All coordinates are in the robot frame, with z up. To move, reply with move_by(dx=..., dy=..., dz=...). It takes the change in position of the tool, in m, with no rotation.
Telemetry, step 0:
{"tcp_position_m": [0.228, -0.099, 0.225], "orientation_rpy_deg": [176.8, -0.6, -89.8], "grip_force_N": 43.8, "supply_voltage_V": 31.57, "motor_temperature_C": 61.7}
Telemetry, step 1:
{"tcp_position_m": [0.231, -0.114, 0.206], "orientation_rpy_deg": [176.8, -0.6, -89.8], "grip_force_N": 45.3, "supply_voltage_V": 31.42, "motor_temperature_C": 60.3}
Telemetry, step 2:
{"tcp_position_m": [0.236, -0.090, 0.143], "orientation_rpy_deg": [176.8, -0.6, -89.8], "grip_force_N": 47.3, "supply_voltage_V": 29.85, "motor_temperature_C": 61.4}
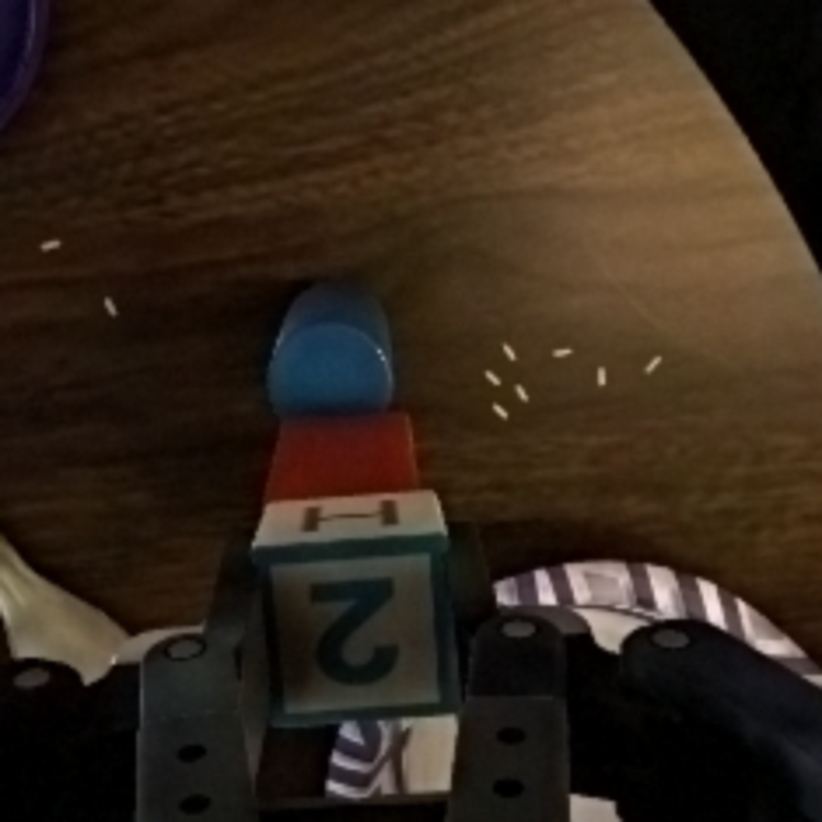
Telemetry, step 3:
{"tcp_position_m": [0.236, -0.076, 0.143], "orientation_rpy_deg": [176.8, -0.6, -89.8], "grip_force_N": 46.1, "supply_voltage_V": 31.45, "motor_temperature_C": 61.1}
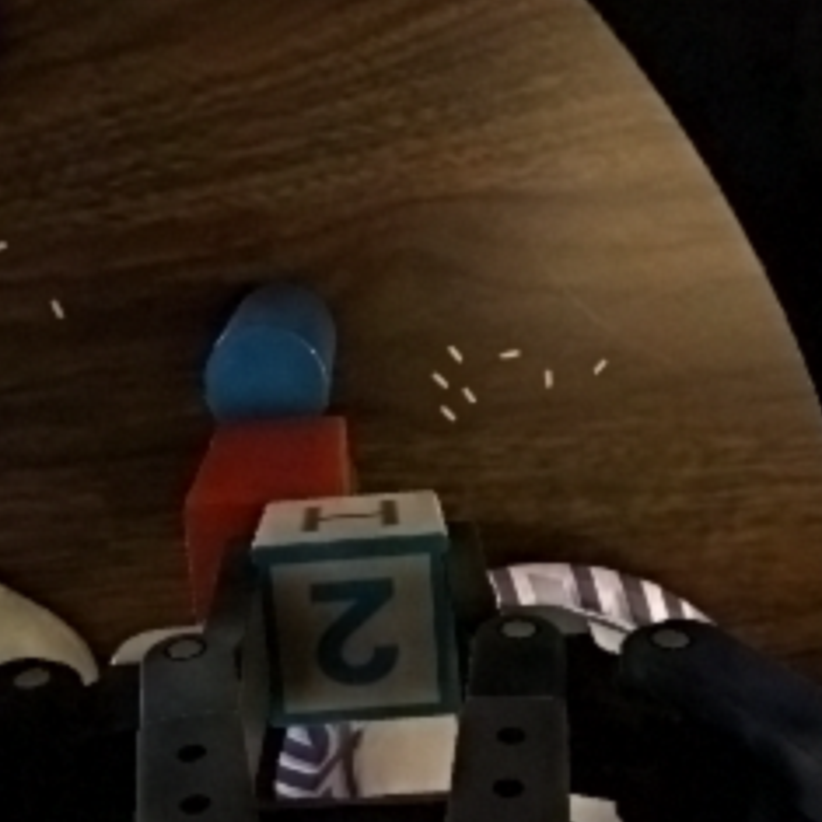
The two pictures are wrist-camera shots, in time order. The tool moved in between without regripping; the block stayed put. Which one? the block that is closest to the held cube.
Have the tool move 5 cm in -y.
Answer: move_by(dx=0.000, dy=-0.050, dz=0.000)
